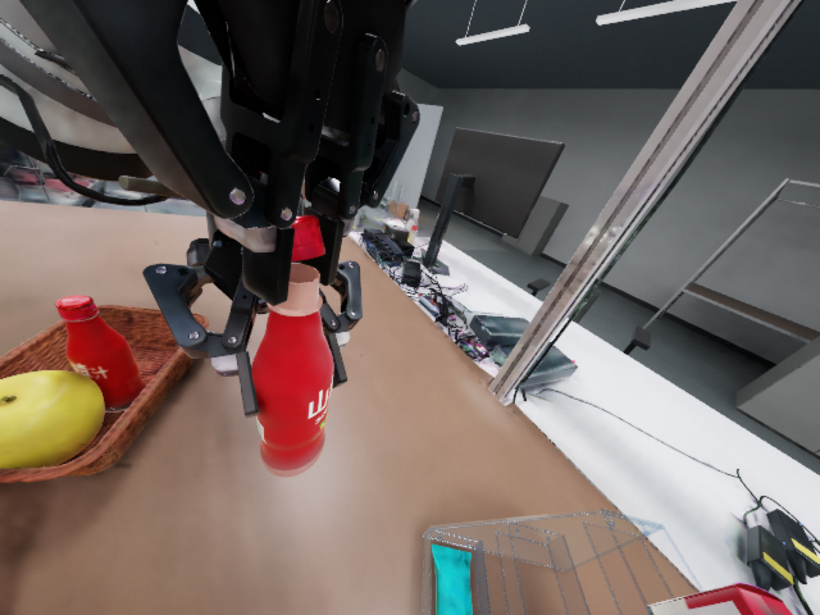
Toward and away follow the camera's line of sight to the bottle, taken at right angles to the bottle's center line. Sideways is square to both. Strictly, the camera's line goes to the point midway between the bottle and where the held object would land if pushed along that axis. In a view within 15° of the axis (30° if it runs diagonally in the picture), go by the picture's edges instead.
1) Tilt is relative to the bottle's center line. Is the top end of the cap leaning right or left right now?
Left
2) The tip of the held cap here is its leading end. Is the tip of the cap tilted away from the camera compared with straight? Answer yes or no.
no
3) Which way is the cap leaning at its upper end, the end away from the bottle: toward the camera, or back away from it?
Back away from it
